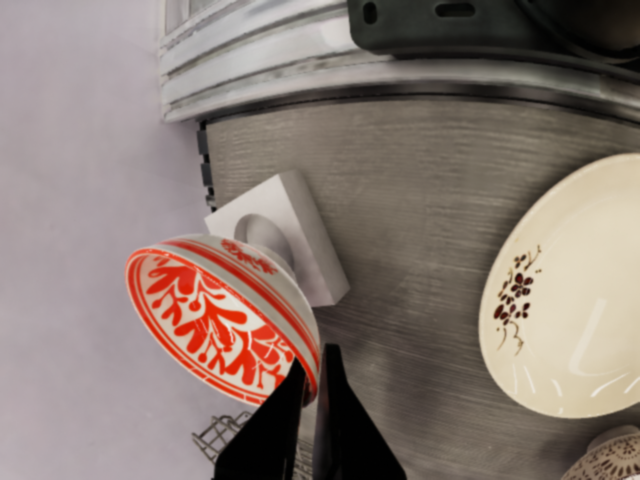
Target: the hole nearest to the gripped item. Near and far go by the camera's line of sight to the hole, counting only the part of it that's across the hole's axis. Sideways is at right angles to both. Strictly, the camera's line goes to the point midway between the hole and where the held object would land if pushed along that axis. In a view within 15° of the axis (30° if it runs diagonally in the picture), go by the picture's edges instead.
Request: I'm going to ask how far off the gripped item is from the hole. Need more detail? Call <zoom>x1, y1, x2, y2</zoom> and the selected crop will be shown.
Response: <zoom>120, 140, 360, 380</zoom>
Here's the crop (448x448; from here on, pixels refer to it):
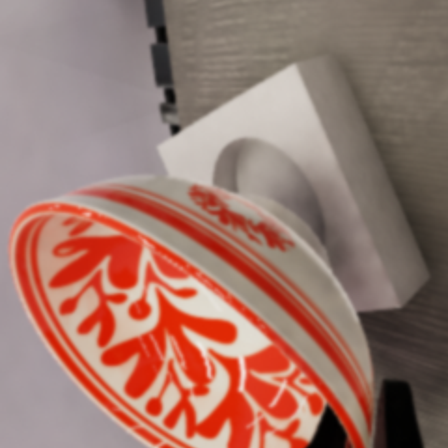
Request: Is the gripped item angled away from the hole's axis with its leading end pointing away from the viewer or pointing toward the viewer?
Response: away
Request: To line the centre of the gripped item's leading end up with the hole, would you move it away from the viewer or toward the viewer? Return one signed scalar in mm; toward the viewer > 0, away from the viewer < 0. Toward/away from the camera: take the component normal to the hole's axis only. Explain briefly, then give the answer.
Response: Leading end at (266, 253), hole at (264, 210)
Gap along the axis ≈ 11.3 mm
Pushed straight in, it lands at (288, 239)
Its miss has a component of 5.3 px toward the viewer
Scale that way ≈ 1.83 px/mm
Offset = 5.3 / 1.83 = 2.9 mm
Answer: -2.9
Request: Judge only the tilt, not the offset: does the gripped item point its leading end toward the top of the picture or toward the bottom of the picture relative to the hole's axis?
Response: up
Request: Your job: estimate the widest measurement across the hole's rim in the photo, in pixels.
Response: 152 px
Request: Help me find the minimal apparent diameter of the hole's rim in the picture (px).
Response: 96 px
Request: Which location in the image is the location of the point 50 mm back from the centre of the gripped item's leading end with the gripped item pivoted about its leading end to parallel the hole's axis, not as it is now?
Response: (149, 330)
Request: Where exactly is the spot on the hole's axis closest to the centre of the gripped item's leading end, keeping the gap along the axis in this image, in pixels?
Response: (241, 223)
